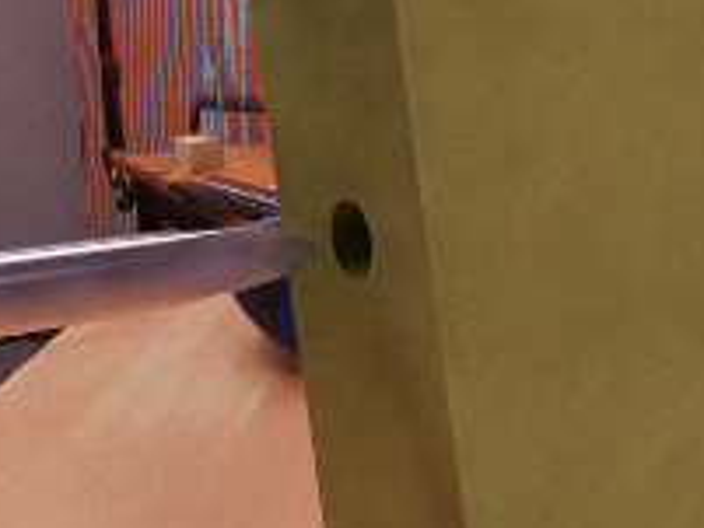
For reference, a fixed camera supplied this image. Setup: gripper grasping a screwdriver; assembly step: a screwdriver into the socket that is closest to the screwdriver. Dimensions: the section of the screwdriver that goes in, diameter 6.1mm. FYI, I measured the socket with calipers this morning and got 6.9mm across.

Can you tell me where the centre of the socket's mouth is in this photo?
(350, 239)
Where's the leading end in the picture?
(315, 248)
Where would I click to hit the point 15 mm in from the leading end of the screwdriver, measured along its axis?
(146, 273)
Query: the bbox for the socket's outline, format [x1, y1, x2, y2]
[331, 199, 371, 279]
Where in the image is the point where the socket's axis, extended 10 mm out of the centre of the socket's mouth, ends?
(243, 257)
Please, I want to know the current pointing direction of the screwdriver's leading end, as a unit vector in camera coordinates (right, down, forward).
[0.87, -0.11, 0.48]
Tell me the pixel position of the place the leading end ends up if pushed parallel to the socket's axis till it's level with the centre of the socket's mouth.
(350, 242)
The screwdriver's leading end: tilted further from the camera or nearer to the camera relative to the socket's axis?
Further
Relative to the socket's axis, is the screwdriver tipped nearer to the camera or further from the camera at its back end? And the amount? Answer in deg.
4 degrees nearer
